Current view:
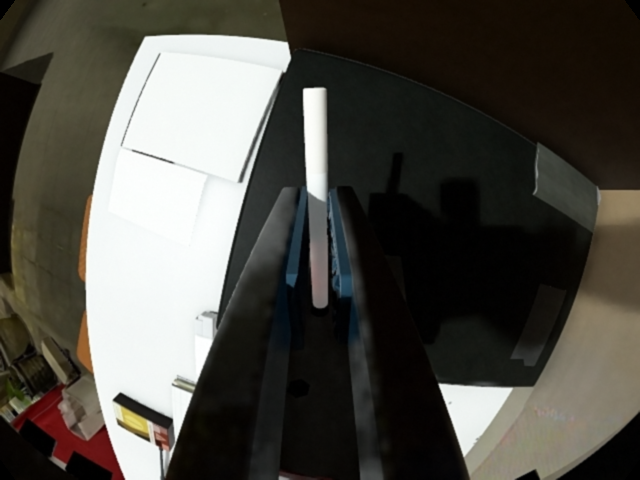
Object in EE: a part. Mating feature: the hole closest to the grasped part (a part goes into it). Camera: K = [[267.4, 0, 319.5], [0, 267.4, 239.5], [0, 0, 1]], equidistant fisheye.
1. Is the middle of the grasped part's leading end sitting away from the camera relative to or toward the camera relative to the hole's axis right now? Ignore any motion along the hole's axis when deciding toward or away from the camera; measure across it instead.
away
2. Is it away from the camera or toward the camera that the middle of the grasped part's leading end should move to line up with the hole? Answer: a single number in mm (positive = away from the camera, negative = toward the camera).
-2
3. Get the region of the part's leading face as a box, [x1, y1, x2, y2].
[312, 297, 327, 309]
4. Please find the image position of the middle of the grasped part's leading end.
(320, 303)
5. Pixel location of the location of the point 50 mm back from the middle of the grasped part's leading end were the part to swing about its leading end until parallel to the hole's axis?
(318, 198)
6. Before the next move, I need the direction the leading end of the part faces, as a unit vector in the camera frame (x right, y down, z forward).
[0.02, 0.82, 0.57]
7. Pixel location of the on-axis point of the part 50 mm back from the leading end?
(317, 203)
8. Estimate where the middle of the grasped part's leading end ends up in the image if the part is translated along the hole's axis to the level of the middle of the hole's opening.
(320, 306)
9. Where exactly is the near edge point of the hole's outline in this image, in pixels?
(319, 316)
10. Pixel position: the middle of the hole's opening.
(319, 310)
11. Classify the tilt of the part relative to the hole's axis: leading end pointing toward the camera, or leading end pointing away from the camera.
away
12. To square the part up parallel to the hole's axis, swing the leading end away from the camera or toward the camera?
toward
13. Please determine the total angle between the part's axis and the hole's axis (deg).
5 degrees
